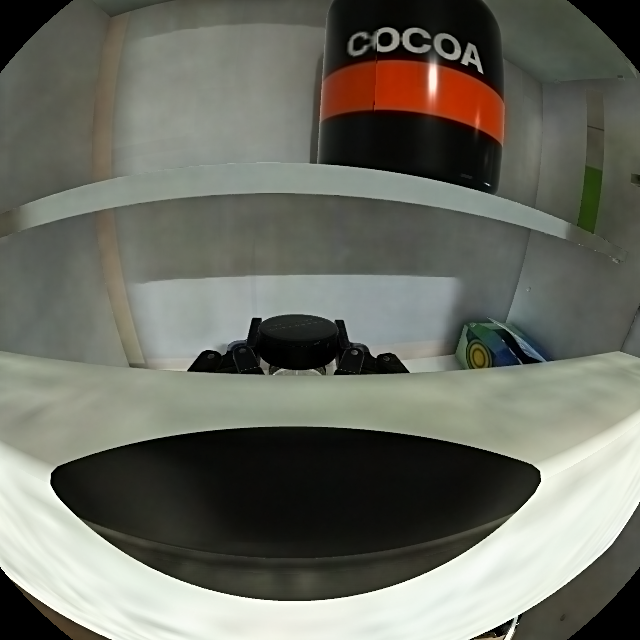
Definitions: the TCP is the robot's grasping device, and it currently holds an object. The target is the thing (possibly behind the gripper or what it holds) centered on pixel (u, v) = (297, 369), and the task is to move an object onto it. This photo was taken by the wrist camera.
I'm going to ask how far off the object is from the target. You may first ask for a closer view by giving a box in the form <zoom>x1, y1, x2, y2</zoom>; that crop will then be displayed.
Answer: <zoom>220, 300, 370, 450</zoom>
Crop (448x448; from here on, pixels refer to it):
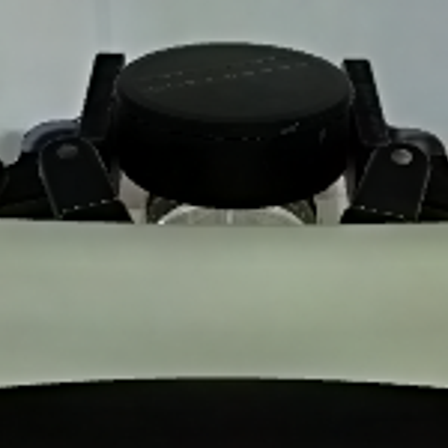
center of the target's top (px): [231, 207]
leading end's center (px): [232, 154]
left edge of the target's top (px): [139, 205]
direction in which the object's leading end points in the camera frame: [-0.05, 0.95, 0.32]
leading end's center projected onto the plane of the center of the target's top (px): [231, 240]
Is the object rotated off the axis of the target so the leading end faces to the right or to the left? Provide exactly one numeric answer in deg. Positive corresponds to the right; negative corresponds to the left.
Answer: 0
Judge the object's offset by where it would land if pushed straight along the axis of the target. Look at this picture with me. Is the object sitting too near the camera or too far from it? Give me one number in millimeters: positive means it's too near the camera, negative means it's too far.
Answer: +14 mm
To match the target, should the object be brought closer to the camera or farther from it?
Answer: Farther
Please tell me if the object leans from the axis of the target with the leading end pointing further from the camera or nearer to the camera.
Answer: nearer
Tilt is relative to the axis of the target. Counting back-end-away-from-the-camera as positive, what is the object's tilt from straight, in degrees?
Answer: 9 degrees
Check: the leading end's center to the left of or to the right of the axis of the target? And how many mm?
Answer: 0 mm
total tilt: 9°
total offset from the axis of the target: 14 mm
